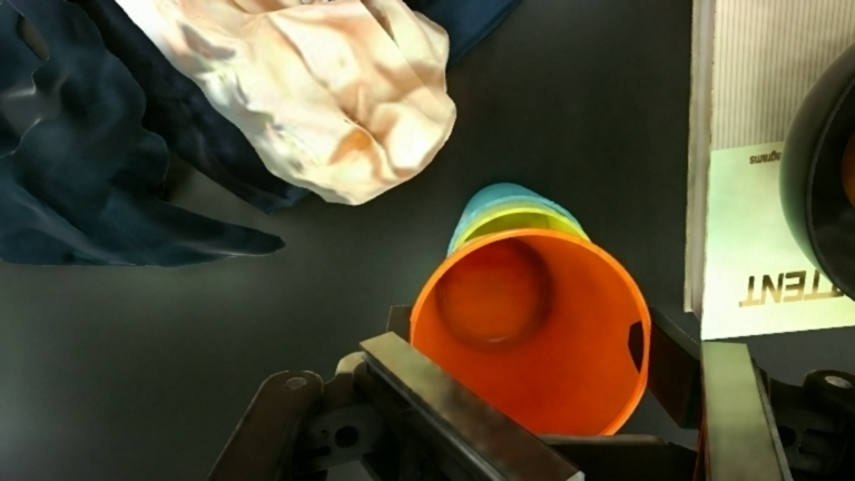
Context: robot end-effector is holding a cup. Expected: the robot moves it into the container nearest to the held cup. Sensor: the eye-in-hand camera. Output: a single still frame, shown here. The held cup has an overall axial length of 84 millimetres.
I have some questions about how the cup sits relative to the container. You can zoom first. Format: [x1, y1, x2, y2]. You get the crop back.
[240, 61, 660, 481]
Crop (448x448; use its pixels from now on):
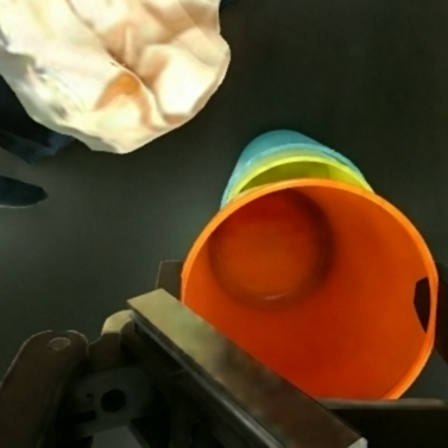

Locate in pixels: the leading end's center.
[269, 246]

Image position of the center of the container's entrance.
[300, 235]

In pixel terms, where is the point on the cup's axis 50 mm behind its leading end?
[288, 277]

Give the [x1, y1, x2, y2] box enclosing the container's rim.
[223, 161, 379, 303]

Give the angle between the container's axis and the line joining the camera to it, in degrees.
25°

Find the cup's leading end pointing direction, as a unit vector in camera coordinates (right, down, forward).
[0.00, -0.12, 0.99]

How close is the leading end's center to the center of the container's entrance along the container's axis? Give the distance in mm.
11 mm

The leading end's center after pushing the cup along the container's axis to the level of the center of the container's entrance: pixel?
[267, 236]

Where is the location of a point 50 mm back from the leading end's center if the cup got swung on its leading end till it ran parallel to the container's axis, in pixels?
[280, 305]

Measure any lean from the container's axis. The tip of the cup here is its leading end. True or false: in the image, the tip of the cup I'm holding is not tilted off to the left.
False

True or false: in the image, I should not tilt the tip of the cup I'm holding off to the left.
True

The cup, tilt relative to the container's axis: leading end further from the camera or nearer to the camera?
further

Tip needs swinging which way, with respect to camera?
Toward the camera.

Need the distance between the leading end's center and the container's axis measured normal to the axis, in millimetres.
15 mm
